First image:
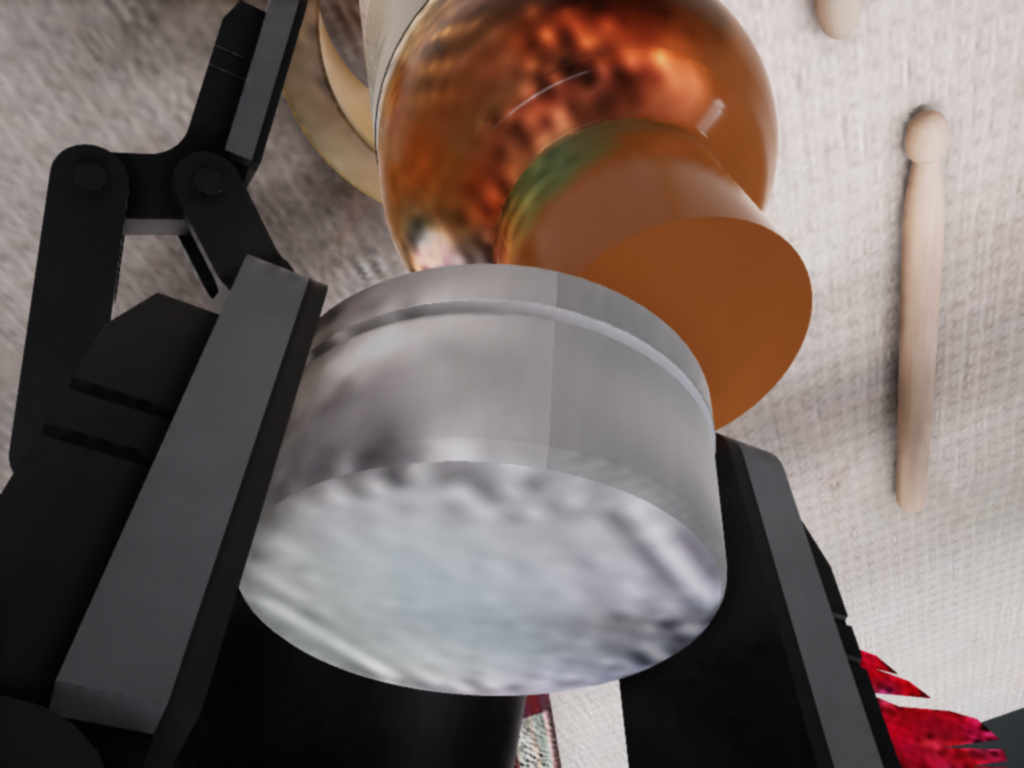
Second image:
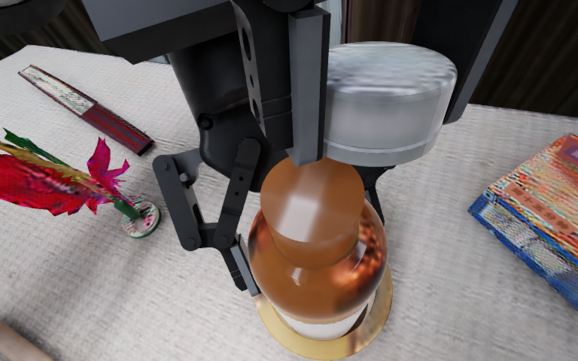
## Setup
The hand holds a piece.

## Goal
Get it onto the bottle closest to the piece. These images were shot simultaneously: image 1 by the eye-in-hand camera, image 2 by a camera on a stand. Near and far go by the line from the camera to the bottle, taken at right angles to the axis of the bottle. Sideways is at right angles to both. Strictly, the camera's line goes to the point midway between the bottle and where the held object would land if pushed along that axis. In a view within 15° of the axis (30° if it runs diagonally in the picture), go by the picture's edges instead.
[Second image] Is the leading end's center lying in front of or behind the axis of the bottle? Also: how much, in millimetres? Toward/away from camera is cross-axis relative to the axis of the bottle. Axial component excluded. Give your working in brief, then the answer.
The second image: leading end at [365, 125], bottle at [310, 192]
The first image: leading end at [495, 426], bottle at [674, 348]
Let g be the gap along the axis, d the offset away from the second image's camera, and s the offset to the right in the second image
s ≈ 16.6 mm
In the second image it looks 18.2 mm out along the axis: 0.51 g + 0.85 d - 0.16 s = 18.2
In the first image it looks -2.1 mm out along the axis: 0.7 g + 0.06 d - 0.71 s = -2.1
Solving: g = 12.4 mm, d = 17.1 mm
Answer: 17.1 mm behind
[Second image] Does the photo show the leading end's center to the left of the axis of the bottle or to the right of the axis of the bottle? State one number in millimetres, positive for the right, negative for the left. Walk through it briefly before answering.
Leading end at [365, 125], bottle at [310, 192]
Gap along the axis ≈ 12.4 mm
Pushed straight on, it lands at [362, 151]
Its miss has a component of 50.1 px to the right
Scale that way ≈ 3.01 px/mm
Offset = 50.1 / 3.01 = 16.6 mm
Answer: 16.6
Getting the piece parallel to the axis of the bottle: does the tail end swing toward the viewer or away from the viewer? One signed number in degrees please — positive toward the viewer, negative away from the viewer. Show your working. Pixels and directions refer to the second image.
Leading end at [365, 125]
10 mm back along its center line: [369, 95]
If it were straight, that would be at [369, 100]
The difference has a component of 6.4 px away from the viewer
At about 2.41 px/mm, that's 6.4 / 2.41 = 2.7 mm
Its tail end leans asin(2.7 / 10) = 16° that way, so its leading end points toward the viewer
Answer: 16
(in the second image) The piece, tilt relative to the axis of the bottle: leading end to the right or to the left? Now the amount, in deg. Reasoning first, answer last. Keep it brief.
Leading end at [365, 125]
10 mm back along its center line: [369, 95]
If it were straight, that would be at [369, 100]
The difference has a component of 1.4 px to the right
At about 3.66 px/mm, that's 1.4 / 3.66 = 0.4 mm
Its tail end leans asin(0.4 / 10) = 2° that way, so its leading end points to the left
Answer: 2° left
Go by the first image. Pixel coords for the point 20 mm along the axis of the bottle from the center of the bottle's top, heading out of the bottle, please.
[748, 471]
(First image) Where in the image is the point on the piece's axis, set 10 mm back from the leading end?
[490, 514]
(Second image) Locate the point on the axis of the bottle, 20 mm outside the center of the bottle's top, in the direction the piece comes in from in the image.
[305, 154]
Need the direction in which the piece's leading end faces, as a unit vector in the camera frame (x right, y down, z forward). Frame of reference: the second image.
[0.06, 0.74, 0.67]
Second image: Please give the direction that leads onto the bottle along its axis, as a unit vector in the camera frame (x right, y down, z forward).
[0.14, 0.54, 0.83]
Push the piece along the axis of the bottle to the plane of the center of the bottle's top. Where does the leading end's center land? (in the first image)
[473, 349]
